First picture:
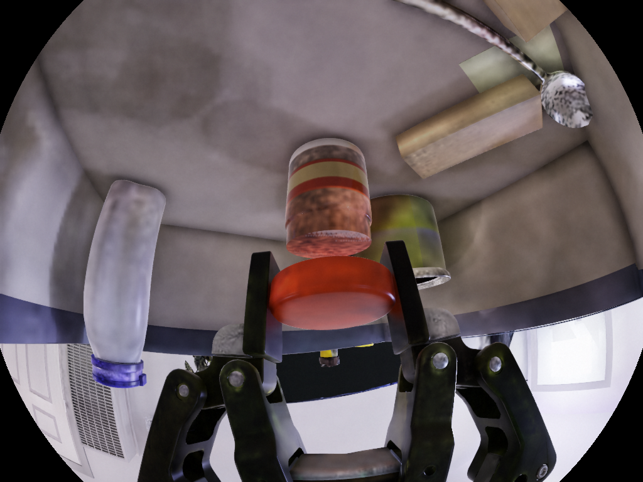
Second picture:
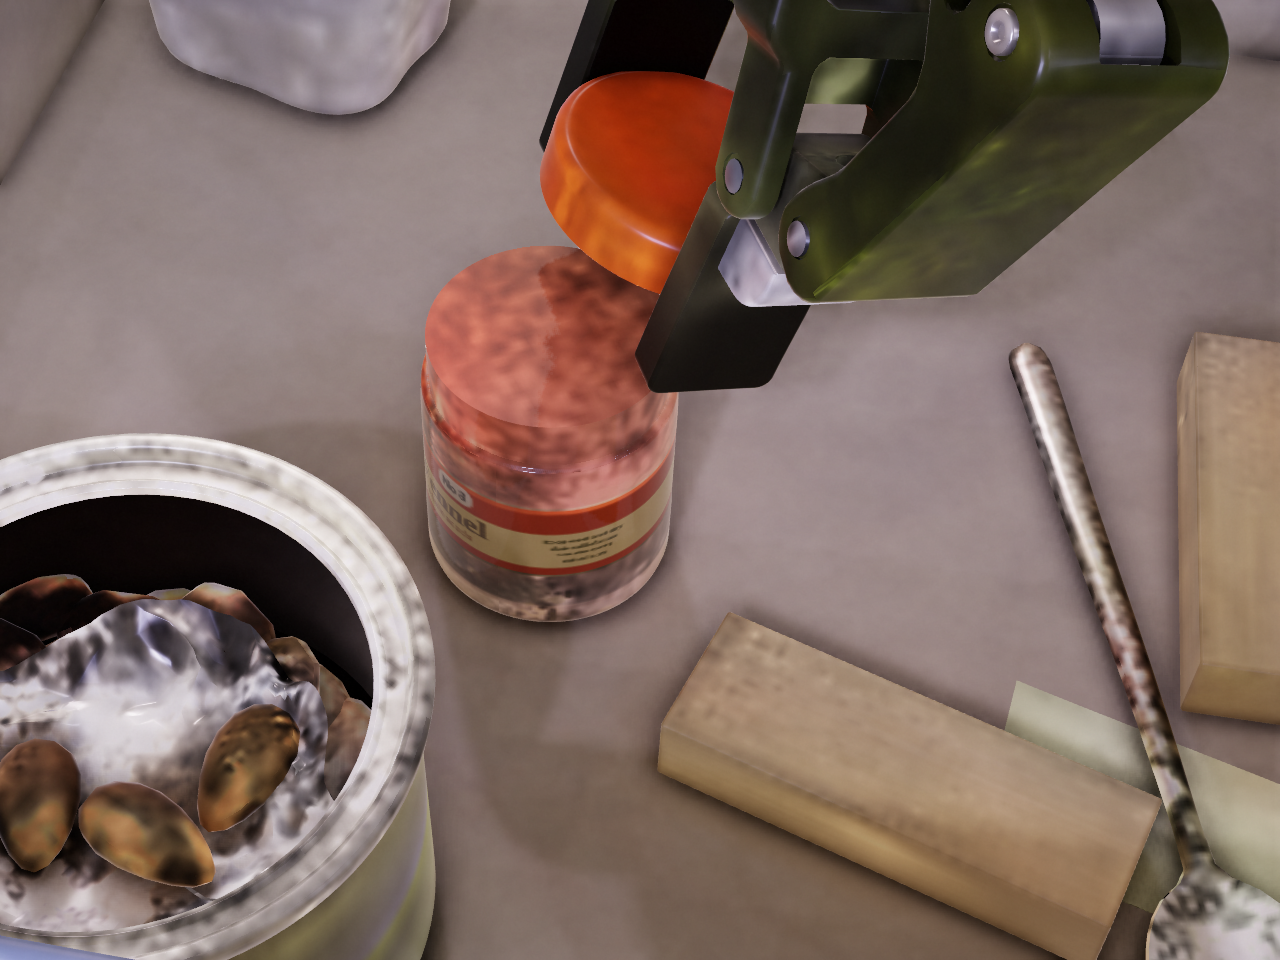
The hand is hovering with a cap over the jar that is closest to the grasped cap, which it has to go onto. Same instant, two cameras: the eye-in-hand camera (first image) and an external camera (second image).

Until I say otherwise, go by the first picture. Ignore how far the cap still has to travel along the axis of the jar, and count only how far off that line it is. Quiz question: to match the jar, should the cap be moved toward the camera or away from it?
Away from it

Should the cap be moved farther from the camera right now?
Yes

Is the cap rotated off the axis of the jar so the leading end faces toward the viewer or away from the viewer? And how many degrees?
16 degrees away

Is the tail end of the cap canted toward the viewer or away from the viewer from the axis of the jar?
Toward
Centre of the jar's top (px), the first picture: [328, 246]
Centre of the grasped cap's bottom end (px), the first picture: [331, 287]
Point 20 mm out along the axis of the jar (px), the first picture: [331, 289]
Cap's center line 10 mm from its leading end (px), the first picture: [333, 314]
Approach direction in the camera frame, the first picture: [-0.04, -0.94, 0.34]
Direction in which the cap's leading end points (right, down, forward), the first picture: [-0.04, -0.81, 0.59]
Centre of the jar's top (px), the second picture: [550, 332]
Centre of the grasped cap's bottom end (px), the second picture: [674, 208]
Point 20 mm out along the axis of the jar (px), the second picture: [551, 243]
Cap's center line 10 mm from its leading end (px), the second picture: [695, 159]
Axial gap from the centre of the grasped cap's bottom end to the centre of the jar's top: 22.1 mm
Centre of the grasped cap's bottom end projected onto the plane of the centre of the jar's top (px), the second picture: [667, 307]
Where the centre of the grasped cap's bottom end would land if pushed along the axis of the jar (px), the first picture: [328, 230]
